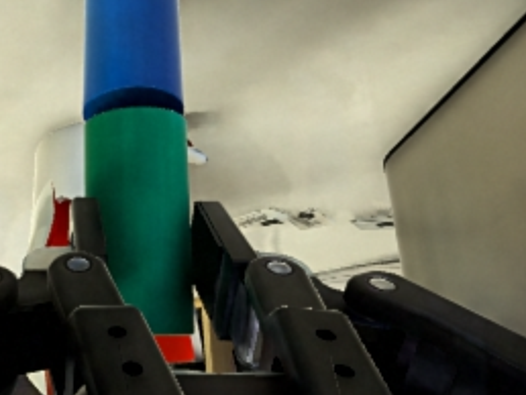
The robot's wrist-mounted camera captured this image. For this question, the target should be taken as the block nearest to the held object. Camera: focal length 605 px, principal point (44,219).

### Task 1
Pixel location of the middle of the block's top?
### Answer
(132,115)
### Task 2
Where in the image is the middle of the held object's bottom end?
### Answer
(134,124)
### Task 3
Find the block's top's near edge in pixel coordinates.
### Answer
(132,86)
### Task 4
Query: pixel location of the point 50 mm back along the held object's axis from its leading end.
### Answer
(138,295)
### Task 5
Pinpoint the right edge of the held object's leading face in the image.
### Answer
(186,122)
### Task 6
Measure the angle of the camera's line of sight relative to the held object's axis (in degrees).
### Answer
71 degrees
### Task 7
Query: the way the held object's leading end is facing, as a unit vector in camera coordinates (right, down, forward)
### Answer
[0.00, -0.98, 0.18]
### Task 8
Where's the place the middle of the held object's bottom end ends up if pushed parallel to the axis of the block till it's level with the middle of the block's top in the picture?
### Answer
(134,115)
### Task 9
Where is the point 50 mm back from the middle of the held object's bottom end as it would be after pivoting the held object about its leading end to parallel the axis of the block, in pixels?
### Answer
(137,290)
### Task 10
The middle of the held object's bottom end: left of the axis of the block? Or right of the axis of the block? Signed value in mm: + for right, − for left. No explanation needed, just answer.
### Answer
0
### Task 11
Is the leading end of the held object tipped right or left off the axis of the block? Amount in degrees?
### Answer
0 degrees
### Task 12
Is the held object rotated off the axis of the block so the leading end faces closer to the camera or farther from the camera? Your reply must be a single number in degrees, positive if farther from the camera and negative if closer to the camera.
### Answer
-11
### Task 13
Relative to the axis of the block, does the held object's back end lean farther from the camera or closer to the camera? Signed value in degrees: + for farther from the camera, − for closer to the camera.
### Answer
11
